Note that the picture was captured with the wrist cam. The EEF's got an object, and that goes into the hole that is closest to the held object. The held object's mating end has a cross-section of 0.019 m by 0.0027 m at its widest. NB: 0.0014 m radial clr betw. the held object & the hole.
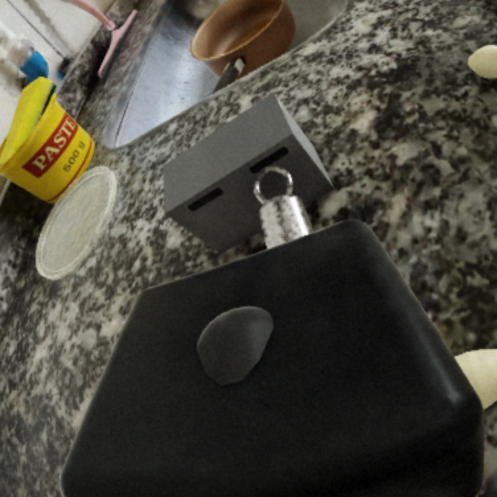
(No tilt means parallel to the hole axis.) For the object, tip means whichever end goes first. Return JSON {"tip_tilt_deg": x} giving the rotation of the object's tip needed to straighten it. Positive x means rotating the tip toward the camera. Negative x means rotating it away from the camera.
{"tip_tilt_deg": -6}

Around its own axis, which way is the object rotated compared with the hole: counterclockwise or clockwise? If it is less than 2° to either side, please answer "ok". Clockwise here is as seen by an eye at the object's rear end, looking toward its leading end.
Clockwise

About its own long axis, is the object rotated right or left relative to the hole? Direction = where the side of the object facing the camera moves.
Right

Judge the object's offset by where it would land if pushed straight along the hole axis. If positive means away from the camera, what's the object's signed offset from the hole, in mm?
+2.3 mm

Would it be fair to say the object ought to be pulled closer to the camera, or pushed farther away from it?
pulled
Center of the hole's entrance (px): (269, 160)
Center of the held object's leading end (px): (267, 166)
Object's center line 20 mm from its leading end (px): (276, 197)
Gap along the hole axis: 1.5 mm
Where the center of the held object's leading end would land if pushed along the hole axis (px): (266, 165)
